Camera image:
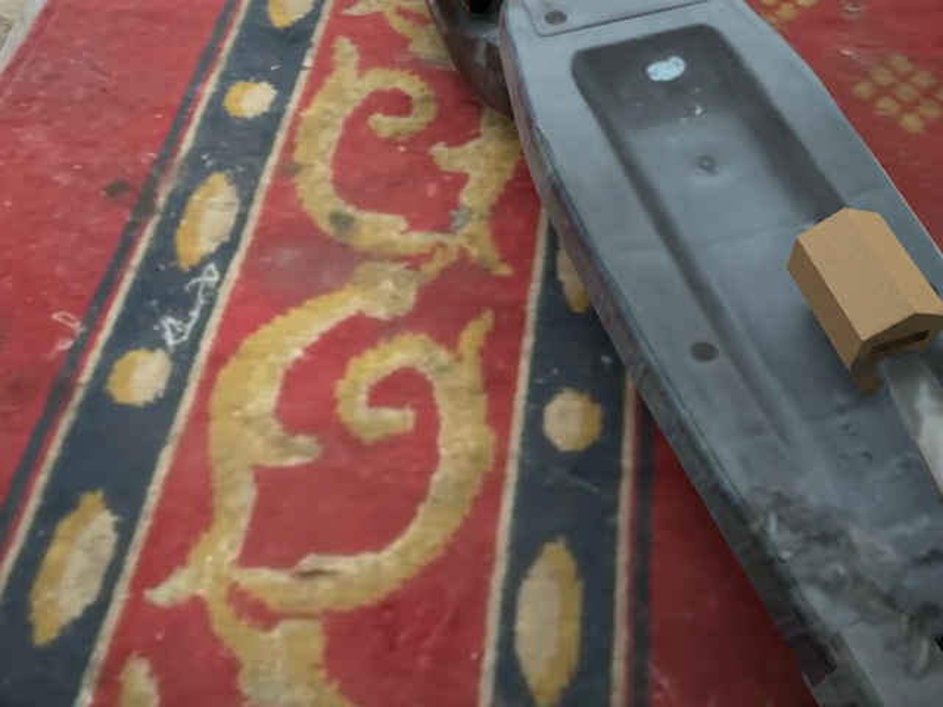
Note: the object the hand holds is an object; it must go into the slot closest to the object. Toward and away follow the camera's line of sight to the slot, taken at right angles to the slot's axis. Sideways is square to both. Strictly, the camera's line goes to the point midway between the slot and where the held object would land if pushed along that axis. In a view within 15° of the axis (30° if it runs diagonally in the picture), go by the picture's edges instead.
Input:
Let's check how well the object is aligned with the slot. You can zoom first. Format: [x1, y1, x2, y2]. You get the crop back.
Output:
[793, 320, 943, 470]
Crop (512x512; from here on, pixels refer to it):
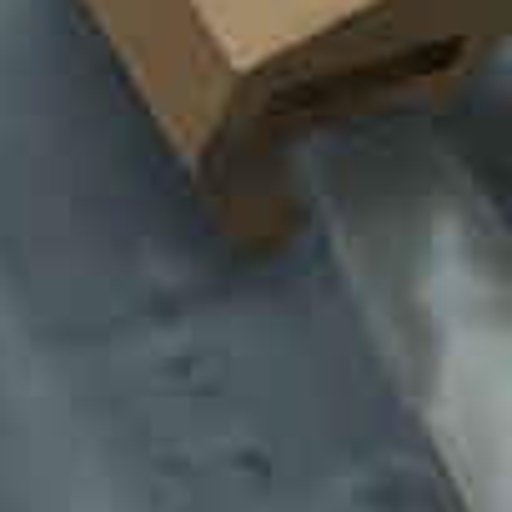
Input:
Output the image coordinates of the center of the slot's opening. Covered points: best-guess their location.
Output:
[361, 79]
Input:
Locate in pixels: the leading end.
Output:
[352, 121]
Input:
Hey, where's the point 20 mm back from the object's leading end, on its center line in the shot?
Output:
[451, 302]
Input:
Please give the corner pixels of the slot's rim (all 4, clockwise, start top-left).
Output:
[270, 92], [471, 32], [450, 67], [252, 126]
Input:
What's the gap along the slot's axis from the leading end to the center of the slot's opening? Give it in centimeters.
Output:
0.38 cm
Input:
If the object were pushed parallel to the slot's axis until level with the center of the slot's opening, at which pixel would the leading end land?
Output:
[332, 91]
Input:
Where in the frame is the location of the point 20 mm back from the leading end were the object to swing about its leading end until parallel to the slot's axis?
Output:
[460, 288]
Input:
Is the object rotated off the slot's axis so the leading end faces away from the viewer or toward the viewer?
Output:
toward
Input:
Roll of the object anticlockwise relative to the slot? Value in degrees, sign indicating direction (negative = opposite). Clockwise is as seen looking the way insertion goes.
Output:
-0.9
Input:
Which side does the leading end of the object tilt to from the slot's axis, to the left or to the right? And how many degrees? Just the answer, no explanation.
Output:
4.1° right
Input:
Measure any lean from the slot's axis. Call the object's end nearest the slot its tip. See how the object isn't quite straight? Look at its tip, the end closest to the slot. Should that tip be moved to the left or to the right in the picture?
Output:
Left
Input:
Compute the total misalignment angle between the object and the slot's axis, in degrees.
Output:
10.9
